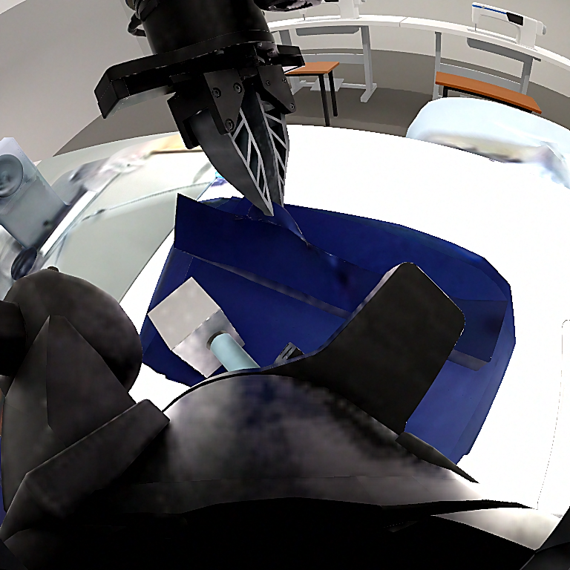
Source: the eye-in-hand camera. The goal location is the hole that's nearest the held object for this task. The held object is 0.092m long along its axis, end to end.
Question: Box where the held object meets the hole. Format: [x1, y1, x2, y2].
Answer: [190, 300, 290, 400]
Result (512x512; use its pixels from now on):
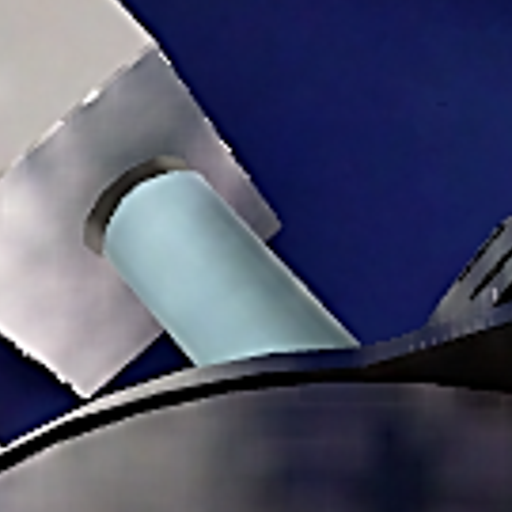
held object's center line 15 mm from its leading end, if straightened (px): (210, 279)

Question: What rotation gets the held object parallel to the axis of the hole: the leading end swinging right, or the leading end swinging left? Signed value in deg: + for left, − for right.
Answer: +1
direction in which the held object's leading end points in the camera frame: [-0.66, -0.53, 0.53]
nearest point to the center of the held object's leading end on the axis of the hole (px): (148, 218)
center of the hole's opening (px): (138, 207)
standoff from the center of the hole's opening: 2.3 mm
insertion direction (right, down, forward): [-0.68, -0.54, 0.50]

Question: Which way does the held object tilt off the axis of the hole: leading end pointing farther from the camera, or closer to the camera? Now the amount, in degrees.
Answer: 2 deg farther
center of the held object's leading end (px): (147, 207)

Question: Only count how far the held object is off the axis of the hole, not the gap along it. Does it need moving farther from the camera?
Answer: Yes.
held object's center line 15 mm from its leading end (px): (207, 279)
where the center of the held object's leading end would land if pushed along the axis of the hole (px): (137, 197)
